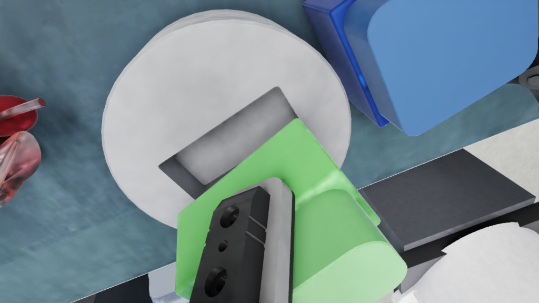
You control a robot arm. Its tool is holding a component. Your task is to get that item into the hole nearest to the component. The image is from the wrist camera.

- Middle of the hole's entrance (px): [237, 152]
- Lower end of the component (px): [258, 187]
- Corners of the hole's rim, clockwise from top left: [156, 166], [278, 84], [313, 140], [204, 208]
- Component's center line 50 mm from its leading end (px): [296, 295]
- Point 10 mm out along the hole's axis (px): [239, 164]
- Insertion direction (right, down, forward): [-0.19, -0.52, 0.83]
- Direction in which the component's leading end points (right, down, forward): [-0.25, -0.50, 0.83]
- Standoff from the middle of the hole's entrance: 18.6 mm
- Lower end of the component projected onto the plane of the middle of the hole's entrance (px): [252, 163]
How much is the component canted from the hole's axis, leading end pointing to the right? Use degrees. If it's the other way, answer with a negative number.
-3.7
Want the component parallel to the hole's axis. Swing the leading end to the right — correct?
Yes
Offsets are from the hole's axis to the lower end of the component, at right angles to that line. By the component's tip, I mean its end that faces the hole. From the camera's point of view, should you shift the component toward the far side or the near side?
The near side
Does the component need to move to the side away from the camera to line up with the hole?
No
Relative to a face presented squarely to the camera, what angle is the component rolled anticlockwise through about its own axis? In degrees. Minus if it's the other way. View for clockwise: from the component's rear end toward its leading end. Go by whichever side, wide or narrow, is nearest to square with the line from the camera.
23.2
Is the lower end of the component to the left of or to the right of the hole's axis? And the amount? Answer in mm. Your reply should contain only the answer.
Right, 6.1 mm
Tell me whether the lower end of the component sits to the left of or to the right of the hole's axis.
Right
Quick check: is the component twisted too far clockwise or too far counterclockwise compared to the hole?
counterclockwise
